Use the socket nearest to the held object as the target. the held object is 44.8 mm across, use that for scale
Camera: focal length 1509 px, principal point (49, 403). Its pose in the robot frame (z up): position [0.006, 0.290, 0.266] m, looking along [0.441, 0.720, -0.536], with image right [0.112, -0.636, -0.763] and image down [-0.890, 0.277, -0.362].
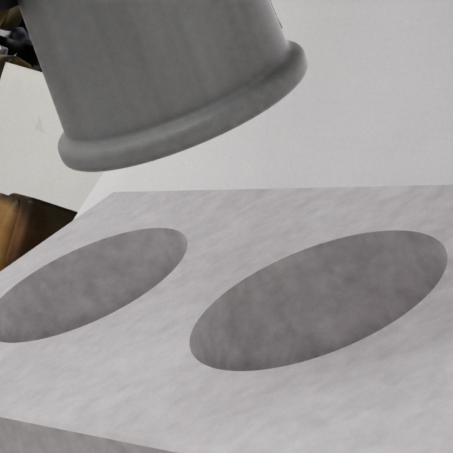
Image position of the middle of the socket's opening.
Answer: (314, 297)

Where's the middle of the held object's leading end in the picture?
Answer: (185, 116)

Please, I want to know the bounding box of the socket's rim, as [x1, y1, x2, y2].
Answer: [189, 230, 446, 370]

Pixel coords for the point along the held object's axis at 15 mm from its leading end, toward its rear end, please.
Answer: (153, 35)

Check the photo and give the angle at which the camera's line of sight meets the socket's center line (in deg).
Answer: 67

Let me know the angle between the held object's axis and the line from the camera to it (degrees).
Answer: 75

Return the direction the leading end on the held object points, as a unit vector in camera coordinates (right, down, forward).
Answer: [0.39, 0.83, 0.39]

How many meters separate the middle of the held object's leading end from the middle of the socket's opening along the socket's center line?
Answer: 0.0421 m

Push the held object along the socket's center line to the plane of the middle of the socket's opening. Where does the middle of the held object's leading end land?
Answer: (271, 324)

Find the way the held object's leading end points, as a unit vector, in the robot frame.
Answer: [-0.53, 0.26, -0.81]

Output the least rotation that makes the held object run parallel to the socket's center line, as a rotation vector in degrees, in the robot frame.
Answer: [-1, 0, 0]

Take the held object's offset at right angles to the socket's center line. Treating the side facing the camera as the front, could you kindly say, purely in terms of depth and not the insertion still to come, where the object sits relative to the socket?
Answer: In front of it

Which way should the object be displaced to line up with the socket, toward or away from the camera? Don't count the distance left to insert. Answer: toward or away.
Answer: away

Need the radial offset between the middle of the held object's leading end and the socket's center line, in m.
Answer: 0.0099
